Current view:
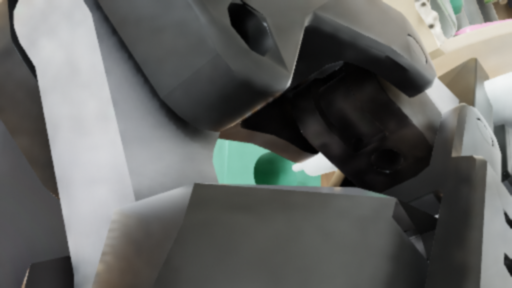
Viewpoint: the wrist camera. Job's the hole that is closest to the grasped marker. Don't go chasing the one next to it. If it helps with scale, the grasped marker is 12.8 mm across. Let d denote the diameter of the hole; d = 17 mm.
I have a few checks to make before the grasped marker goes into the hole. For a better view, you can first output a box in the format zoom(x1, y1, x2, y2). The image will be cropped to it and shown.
zoom(220, 130, 320, 230)
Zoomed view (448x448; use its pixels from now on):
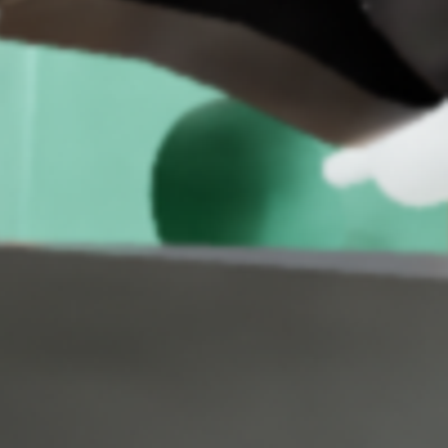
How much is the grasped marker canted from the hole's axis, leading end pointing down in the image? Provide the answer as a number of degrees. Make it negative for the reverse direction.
-4
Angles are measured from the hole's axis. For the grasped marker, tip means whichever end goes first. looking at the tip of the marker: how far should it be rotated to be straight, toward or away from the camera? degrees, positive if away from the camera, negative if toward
-3°
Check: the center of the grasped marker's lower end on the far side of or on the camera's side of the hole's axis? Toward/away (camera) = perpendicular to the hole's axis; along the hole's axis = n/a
Far side
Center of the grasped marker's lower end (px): x=330, y=173
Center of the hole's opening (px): x=249, y=208
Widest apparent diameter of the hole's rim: 232 px
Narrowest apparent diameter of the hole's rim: 185 px
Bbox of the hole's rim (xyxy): [149, 98, 344, 322]
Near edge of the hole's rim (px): x=161, y=247
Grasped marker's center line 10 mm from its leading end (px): x=411, y=147
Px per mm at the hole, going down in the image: 13.7
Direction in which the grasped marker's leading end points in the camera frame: [-0.51, 0.21, 0.83]
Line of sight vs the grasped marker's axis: 36°
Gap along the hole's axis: 5 mm
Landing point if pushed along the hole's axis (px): x=288, y=191
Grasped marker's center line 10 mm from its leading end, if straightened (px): x=412, y=136
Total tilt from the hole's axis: 5°
